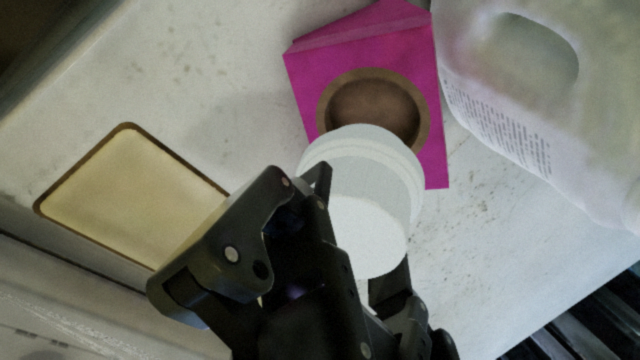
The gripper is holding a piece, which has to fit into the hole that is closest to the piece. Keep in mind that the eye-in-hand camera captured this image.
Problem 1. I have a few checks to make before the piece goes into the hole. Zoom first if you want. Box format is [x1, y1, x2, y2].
[230, 0, 540, 310]
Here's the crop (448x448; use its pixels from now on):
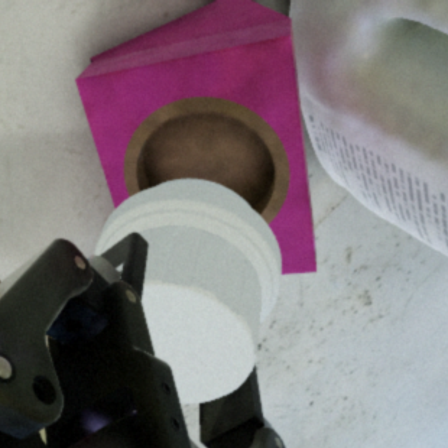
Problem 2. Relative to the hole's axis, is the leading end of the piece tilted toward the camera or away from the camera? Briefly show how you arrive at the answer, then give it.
If it were straight, the piece would be seen about 34° from end-on
It's seen about 36° from end-on
Its back end leans 36 - 34 = 2° away from the camera, so its leading end points toward the camera
=> toward
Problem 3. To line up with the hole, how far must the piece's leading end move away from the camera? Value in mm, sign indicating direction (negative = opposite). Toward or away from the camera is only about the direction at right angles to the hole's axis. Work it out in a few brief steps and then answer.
Leading end at [193, 238], hole at [203, 177]
Gap along the axis ≈ 22.9 mm
Pushed straight in, it lands at [200, 211]
Its miss has a component of 33.2 px away from the camera
Scale that way ≈ 1.98 px/mm
Offset = 33.2 / 1.98 = 16.8 mm
=> -16.8
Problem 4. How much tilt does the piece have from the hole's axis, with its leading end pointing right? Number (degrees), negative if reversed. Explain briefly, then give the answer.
Leading end at [193, 238]
50 mm back along its center line: [174, 319]
If it were straight, that would be at [172, 314]
The difference has a component of 3.7 px right
At about 2.84 px/mm, that's 3.7 / 2.84 = 1.3 mm
Its back end leans asin(1.3 / 50) = 1° that way, so its leading end points left
=> -1
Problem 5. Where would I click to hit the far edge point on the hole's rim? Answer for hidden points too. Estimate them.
[188, 233]
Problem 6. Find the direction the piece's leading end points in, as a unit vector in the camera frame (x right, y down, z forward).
[0.22, -0.60, 0.77]
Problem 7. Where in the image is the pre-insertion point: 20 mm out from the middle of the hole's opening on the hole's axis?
[197, 200]
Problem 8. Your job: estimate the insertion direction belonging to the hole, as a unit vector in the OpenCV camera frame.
[0.23, -0.57, 0.79]
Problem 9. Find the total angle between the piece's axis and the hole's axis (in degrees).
3°
